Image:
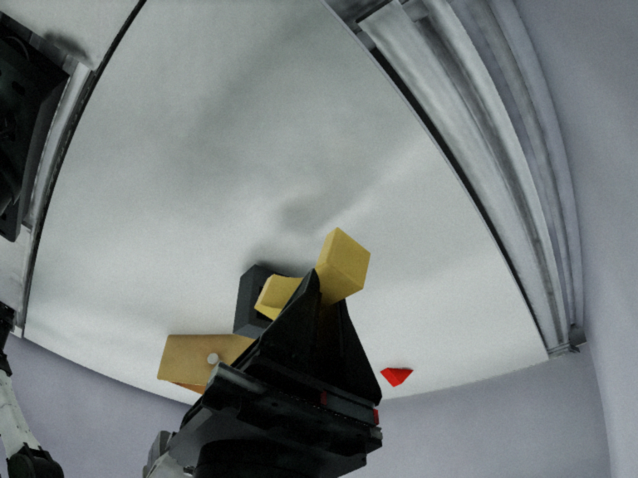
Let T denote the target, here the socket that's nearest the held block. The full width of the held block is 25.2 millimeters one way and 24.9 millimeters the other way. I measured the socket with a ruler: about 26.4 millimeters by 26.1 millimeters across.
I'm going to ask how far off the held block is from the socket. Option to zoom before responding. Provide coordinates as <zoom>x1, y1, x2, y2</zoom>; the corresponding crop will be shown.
<zoom>160, 190, 370, 400</zoom>
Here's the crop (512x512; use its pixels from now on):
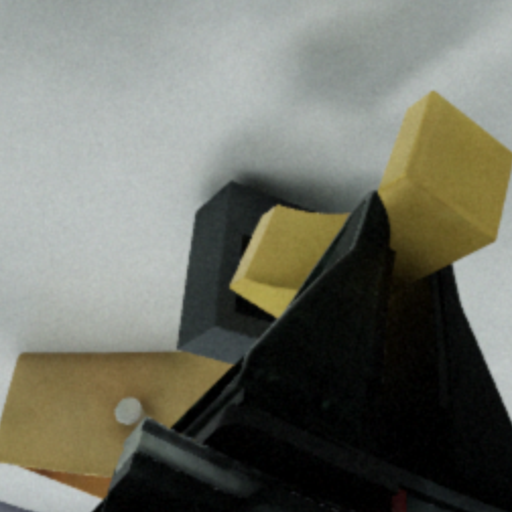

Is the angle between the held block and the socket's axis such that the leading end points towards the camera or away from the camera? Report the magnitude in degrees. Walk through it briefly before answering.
If it were straight, the held block would be seen about 37° from end-on
It's seen about 35° from end-on
Its tail end leans 37 - 35 = 2° towards the camera, so its leading end points away from the camera
=> away, 2°

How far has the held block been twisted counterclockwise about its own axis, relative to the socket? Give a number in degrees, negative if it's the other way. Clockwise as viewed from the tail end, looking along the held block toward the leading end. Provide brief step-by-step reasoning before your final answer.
Across its leading end, its midline runs from (244, 250) to (318, 298)
Matched to the socket, that would run from (241, 262) to (320, 287)
So it's rolled about 17° clockwise
=> -17

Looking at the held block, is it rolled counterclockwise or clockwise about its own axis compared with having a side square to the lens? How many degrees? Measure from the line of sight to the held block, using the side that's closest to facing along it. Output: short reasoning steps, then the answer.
Across its leading end, its midline runs from (244, 250) to (318, 298)
Square to the camera, that would run from (258, 236) to (305, 313)
So it's rolled about 31° counterclockwise
=> counterclockwise, 31°

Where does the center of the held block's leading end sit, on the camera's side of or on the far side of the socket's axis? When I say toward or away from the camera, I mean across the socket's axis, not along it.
camera's side

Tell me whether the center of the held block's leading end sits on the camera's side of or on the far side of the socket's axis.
camera's side
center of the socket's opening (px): (275, 283)
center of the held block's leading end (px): (282, 275)
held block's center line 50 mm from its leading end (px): (391, 208)
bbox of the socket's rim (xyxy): [234, 233, 313, 332]
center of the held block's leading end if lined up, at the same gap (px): (321, 254)
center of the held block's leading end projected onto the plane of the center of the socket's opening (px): (238, 303)
